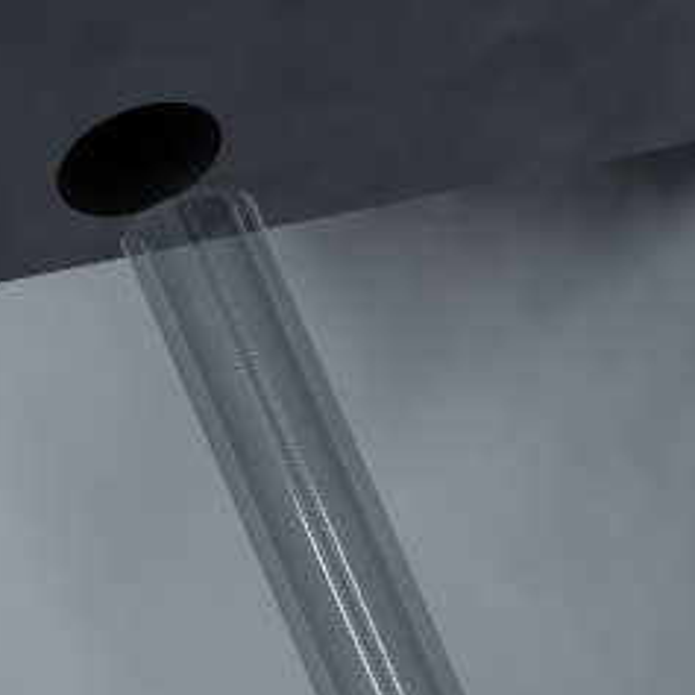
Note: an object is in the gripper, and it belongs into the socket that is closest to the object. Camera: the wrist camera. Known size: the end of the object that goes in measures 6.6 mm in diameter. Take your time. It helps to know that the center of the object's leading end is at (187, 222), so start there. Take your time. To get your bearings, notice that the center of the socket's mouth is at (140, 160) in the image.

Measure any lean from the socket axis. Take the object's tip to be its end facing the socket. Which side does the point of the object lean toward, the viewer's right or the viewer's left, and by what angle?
The viewer's right, 3.8°

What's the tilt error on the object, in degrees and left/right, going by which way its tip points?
3.8° right

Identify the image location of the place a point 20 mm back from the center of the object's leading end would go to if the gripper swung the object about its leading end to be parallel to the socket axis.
(368, 575)

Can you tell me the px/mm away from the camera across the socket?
12.2

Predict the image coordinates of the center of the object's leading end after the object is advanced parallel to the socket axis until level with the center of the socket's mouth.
(163, 175)

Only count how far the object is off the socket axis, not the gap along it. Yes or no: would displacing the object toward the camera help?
Yes

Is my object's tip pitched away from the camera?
No.

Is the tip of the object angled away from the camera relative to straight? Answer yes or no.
no

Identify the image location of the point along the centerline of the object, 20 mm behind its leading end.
(350, 603)
